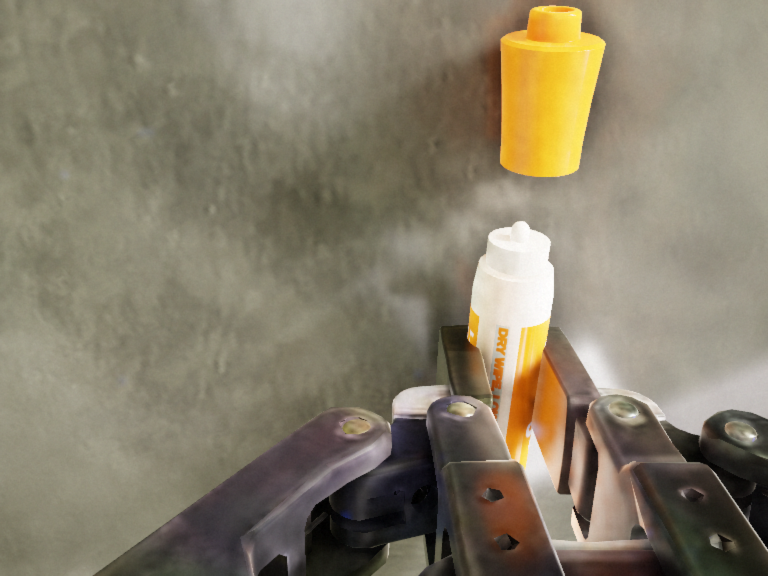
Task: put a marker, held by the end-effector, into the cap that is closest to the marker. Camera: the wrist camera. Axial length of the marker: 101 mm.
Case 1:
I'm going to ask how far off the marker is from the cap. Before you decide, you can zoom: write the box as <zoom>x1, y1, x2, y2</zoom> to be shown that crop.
<zoom>350, 20, 650, 320</zoom>
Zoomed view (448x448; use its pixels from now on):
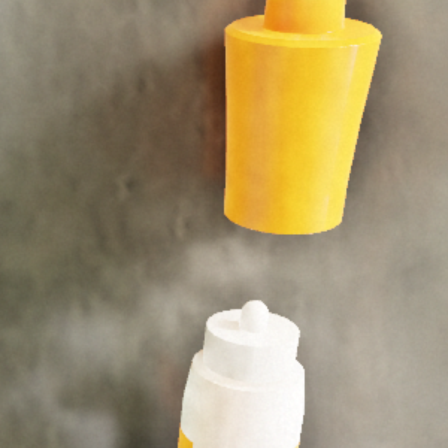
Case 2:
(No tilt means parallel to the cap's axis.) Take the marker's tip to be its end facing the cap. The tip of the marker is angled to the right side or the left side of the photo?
It is angled to the right side.
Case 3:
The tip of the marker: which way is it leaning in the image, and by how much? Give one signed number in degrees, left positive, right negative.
-2°
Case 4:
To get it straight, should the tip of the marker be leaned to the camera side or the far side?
Lean it 2° to the camera side.
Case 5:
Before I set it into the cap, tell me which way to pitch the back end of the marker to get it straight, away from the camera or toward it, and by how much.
Away from the camera by 2°
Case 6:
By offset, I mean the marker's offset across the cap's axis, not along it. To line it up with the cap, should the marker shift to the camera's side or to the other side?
the other side
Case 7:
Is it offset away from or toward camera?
Toward
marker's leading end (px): (256, 301)
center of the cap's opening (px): (282, 213)
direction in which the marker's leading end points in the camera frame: [0.03, -0.88, -0.47]
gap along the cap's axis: 11.5 mm
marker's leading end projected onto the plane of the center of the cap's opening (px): (264, 221)
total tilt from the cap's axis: 3 degrees
